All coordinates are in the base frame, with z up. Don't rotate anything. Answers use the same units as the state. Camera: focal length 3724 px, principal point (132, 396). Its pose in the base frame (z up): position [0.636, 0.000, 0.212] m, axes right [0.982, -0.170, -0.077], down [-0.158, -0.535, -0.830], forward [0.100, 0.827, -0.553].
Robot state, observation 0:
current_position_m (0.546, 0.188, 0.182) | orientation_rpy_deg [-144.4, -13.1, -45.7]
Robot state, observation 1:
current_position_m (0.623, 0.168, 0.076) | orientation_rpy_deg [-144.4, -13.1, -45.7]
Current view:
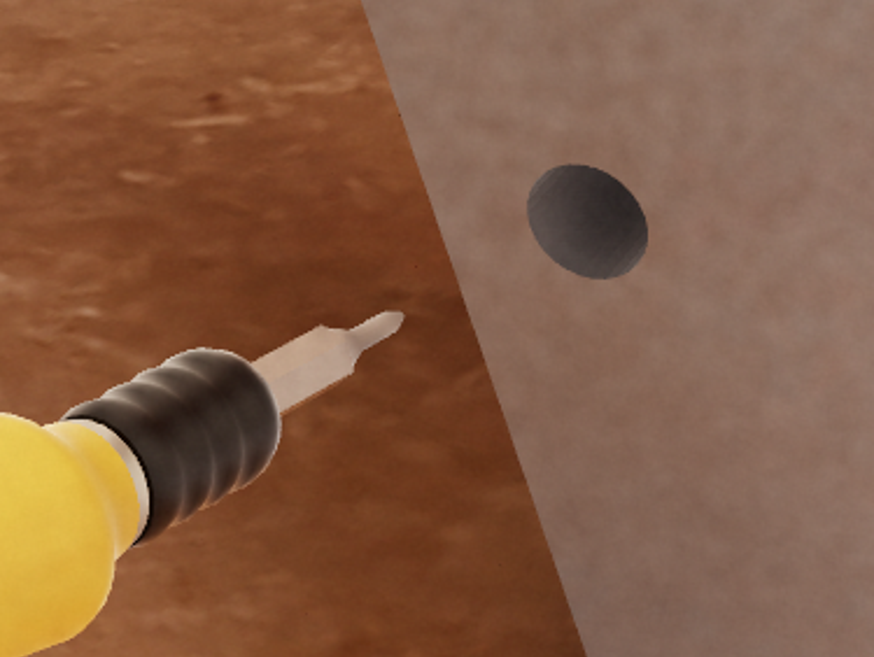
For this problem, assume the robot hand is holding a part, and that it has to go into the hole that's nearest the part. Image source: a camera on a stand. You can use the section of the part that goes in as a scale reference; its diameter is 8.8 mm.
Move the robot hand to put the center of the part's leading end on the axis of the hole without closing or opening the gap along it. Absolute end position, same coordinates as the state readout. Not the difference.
(0.627, 0.165, 0.074)

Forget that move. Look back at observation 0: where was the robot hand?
(0.546, 0.188, 0.182)
